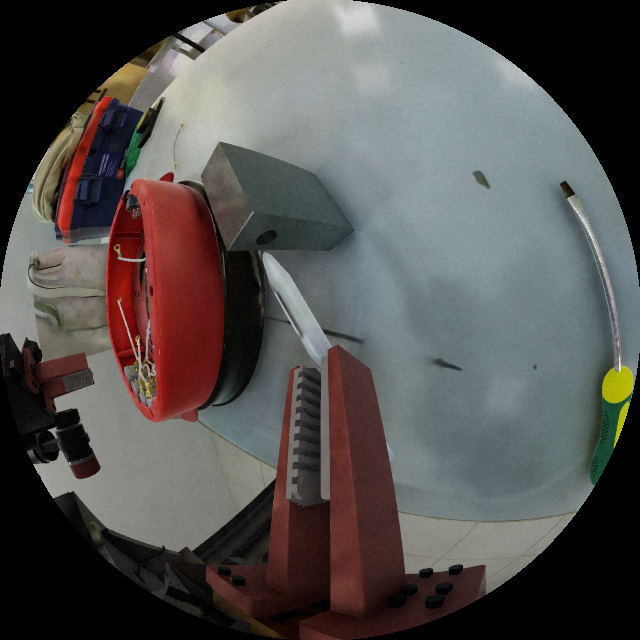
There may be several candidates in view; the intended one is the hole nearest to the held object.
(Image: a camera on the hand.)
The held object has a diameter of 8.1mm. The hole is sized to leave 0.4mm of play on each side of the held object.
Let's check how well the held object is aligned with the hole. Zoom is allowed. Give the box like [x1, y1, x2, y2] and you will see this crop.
[200, 220, 320, 340]
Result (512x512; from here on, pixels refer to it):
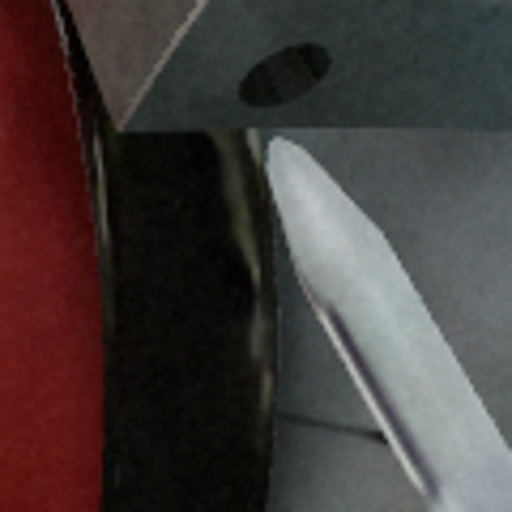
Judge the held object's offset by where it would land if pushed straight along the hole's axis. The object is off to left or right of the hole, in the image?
Left
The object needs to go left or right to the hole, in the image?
Right
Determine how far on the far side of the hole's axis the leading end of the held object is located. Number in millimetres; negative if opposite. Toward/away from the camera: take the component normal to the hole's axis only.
+2.3
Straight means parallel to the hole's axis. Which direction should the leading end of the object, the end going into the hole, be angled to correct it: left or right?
right
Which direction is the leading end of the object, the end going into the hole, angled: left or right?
left
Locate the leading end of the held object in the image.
(274, 140)
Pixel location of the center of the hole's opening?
(285, 76)
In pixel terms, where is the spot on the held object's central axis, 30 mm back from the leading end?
(437, 427)
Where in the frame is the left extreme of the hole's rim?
(239, 99)
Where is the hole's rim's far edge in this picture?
(294, 99)
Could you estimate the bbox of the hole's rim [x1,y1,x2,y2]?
[238, 43, 330, 107]
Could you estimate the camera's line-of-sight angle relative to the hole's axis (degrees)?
59.2 degrees
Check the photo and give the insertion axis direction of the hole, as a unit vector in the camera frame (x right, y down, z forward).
[-0.46, -0.88, 0.10]
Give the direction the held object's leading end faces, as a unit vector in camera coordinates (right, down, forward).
[-0.51, -0.86, 0.11]
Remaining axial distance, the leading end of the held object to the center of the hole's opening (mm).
4.1 mm
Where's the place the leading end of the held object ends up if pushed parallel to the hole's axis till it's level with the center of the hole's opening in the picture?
(257, 105)
